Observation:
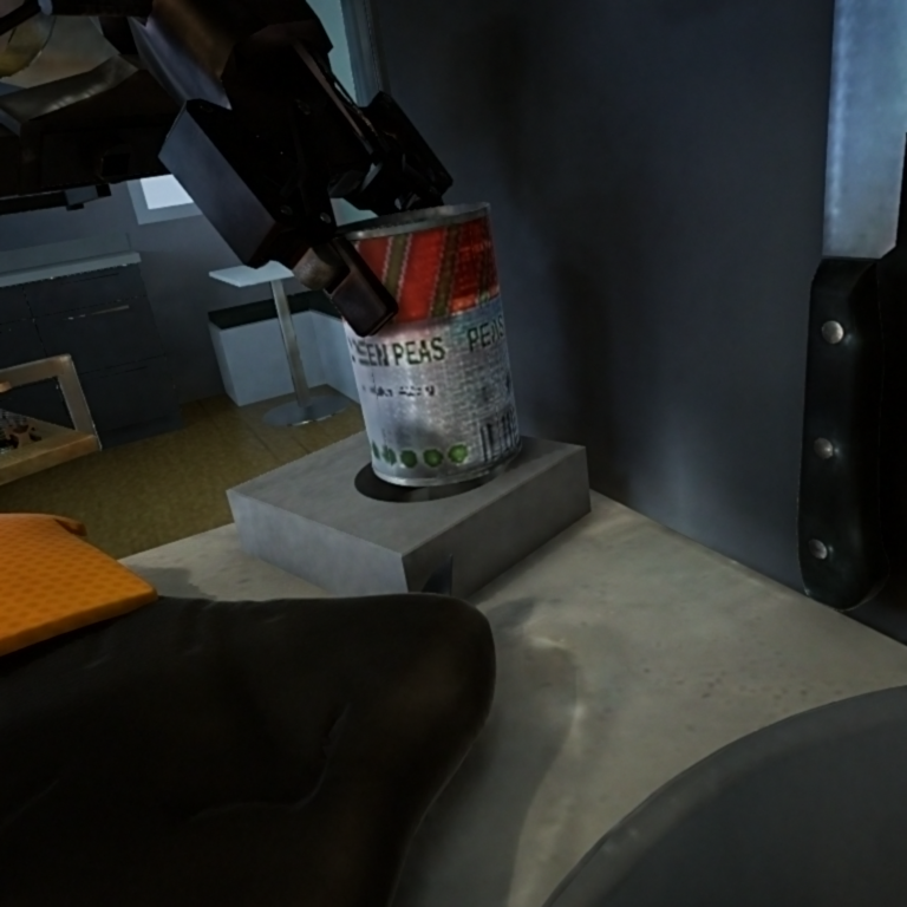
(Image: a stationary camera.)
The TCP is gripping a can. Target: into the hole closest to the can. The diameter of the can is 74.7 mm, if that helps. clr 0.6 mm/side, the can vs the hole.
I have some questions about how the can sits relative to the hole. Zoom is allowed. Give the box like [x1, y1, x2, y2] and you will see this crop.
[230, 120, 680, 570]
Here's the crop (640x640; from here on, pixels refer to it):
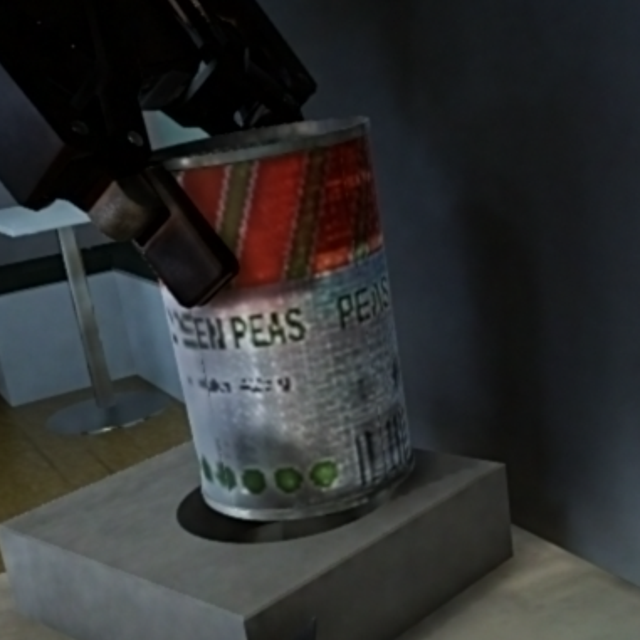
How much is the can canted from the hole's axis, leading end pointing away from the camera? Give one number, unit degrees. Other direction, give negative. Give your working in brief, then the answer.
If it were straight, the can would be seen about 69° from end-on
It's seen about 68° from end-on
Its rear end leans 69 - 68 = 1° nearer to the camera, so its leading end points further from the camera
Answer: +1
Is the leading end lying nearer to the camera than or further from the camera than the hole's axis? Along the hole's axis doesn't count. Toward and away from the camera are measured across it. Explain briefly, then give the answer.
Leading end at (308, 473), hole at (285, 494)
Gap along the axis ≈ 3.1 mm
Pushed straight in, it lands at (309, 481)
Its miss has a component of 9.2 px further from the camera
Scale that way ≈ 1.06 px/mm
Offset = 9.2 / 1.06 = 8.7 mm
Answer: further
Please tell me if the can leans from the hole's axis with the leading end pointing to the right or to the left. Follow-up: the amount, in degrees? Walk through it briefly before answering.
Leading end at (308, 473)
50 mm back along its center line: (284, 335)
If it were straight, that would be at (285, 334)
The difference has a component of 1.6 px to the left
At about 3.02 px/mm, that's 1.6 / 3.02 = 0.5 mm
Its rear end leans asin(0.5 / 50) = 1° that way, so its leading end points to the right
Answer: 1° right
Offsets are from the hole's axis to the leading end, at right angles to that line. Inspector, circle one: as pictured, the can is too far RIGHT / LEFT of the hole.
Right
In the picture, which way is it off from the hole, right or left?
right
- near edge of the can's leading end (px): (317, 516)
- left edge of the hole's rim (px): (176, 513)
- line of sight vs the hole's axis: 68°
